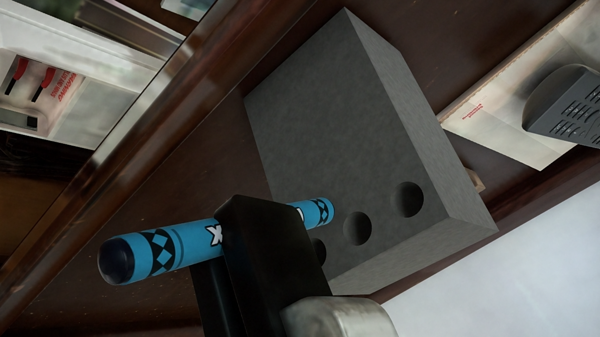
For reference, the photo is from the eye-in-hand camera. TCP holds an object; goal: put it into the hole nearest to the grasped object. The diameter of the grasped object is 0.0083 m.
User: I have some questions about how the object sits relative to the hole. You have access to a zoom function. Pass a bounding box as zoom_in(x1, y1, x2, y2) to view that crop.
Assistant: zoom_in(270, 150, 400, 280)
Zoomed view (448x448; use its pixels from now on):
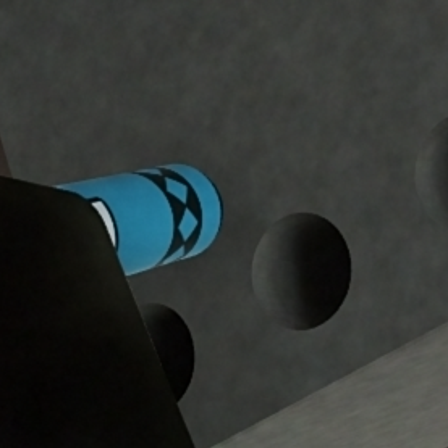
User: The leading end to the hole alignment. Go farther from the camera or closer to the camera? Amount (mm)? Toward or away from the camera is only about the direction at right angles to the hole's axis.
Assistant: closer, 0.6 mm
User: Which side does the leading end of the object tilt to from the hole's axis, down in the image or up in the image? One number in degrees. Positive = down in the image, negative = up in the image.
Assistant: -12
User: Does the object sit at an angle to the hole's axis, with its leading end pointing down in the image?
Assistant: no
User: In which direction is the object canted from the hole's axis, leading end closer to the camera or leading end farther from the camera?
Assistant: farther
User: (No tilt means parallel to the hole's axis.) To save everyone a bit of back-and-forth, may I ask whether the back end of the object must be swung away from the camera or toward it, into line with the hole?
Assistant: Away
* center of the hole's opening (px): (300, 271)
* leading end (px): (194, 206)
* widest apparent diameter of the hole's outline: 118 px
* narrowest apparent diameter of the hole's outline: 99 px
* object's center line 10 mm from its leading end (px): (139, 220)
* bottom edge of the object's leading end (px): (191, 245)
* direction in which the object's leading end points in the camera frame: [0.52, -0.04, 0.86]
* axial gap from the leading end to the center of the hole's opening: 17.8 mm
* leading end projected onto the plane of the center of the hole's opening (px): (302, 229)
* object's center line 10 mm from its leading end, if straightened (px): (124, 192)
